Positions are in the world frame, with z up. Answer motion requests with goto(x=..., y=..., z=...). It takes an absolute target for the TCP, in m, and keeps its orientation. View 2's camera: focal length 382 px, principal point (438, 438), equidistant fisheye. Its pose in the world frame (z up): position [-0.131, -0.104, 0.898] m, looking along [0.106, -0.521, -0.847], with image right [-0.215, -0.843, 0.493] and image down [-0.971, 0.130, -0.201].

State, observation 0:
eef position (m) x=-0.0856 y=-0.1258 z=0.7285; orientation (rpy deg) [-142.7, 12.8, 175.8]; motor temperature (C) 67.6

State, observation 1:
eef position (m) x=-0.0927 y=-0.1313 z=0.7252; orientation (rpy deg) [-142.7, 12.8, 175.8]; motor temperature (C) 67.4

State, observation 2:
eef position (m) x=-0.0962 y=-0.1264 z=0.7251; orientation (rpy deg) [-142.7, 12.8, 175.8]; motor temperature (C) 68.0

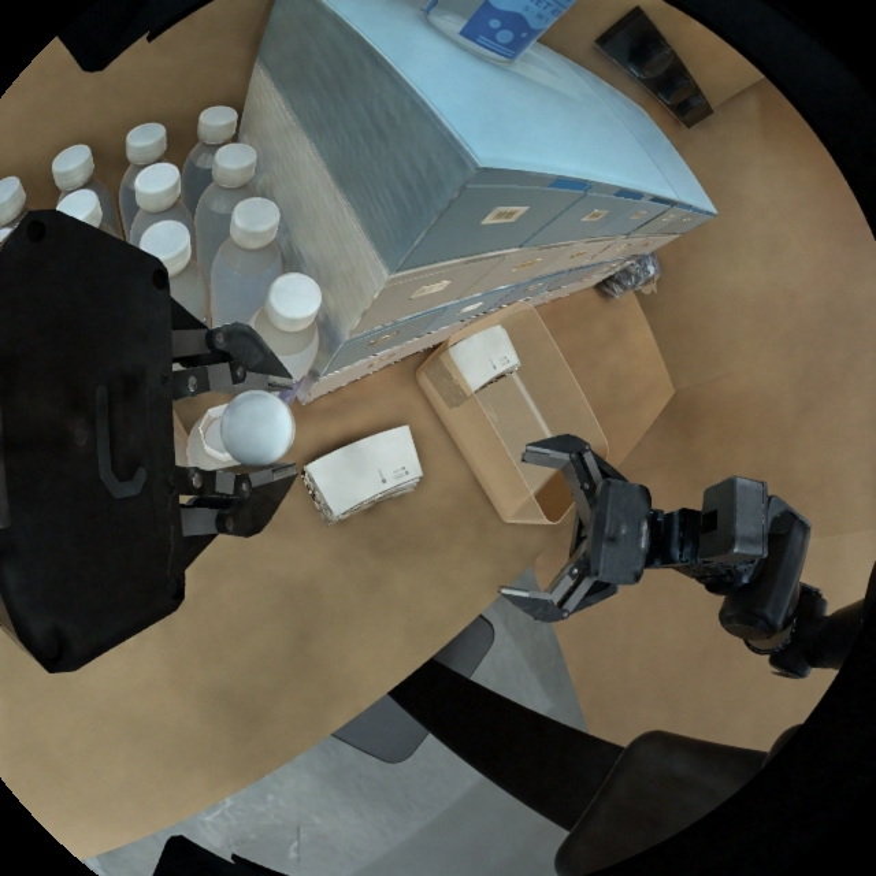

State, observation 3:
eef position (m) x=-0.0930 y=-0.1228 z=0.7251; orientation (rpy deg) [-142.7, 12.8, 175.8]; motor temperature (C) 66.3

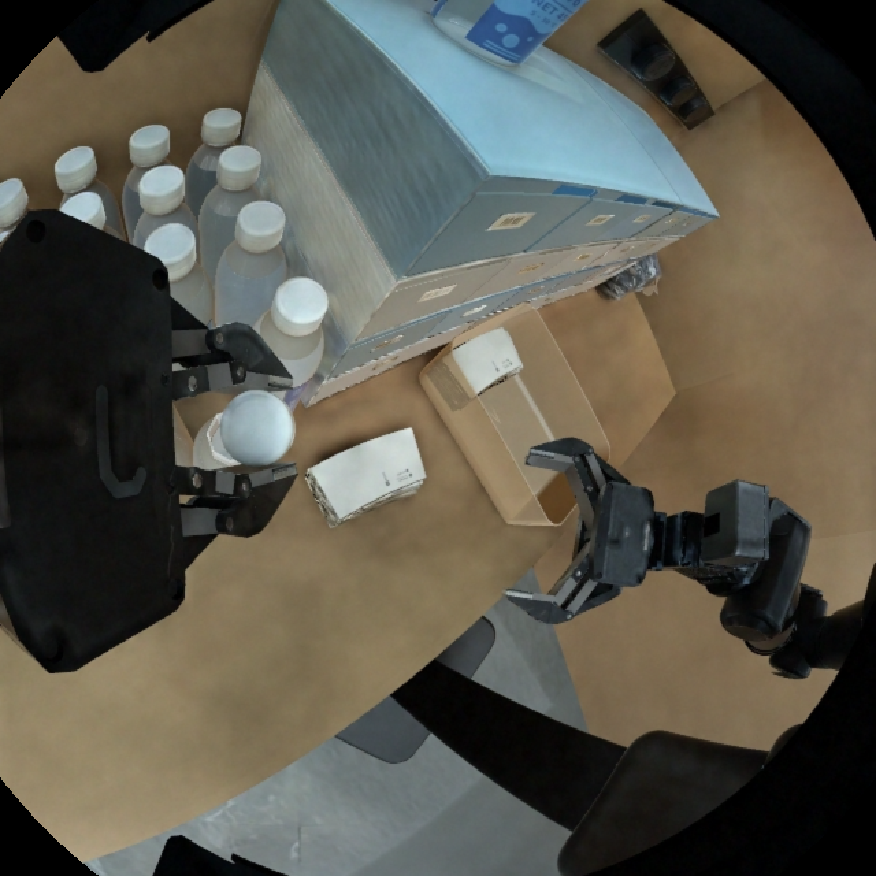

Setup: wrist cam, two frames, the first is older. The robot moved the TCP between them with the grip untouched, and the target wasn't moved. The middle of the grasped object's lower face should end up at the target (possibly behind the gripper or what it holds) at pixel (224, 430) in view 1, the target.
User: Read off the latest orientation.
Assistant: [-142.7, 12.8, 175.8]
